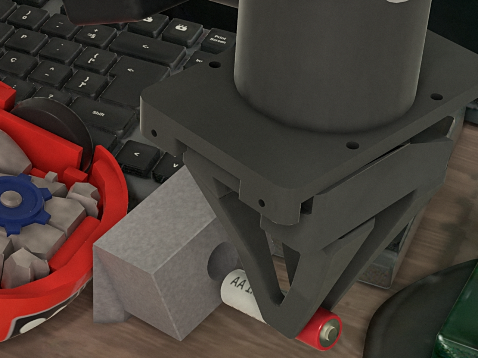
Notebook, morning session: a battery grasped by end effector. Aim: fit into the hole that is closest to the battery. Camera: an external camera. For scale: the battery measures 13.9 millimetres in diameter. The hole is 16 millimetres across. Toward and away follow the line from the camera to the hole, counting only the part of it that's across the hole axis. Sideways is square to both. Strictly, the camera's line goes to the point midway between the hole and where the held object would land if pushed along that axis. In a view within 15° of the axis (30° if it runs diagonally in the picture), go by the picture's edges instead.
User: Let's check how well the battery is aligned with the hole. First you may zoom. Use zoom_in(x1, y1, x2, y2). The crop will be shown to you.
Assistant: zoom_in(160, 168, 350, 358)
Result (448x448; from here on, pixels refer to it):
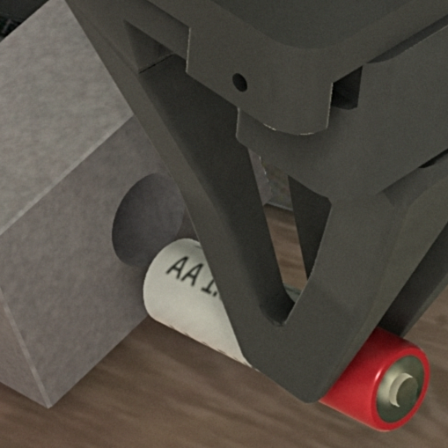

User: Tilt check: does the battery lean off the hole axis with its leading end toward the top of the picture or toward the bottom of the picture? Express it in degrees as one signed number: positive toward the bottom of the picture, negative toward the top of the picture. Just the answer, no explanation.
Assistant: 1

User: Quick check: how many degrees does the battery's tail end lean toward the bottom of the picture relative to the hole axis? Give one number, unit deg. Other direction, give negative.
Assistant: -1
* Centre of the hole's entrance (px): [148, 219]
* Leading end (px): [172, 278]
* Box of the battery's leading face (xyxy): [140, 237, 203, 320]
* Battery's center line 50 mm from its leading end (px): [407, 392]
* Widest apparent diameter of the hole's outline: 100 px
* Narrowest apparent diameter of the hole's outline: 64 px
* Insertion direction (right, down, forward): [-0.69, -0.29, 0.66]
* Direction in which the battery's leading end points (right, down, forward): [-0.70, -0.28, 0.66]
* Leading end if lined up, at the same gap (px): [184, 237]
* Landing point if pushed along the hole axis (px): [136, 260]
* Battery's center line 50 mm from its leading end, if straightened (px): [405, 395]
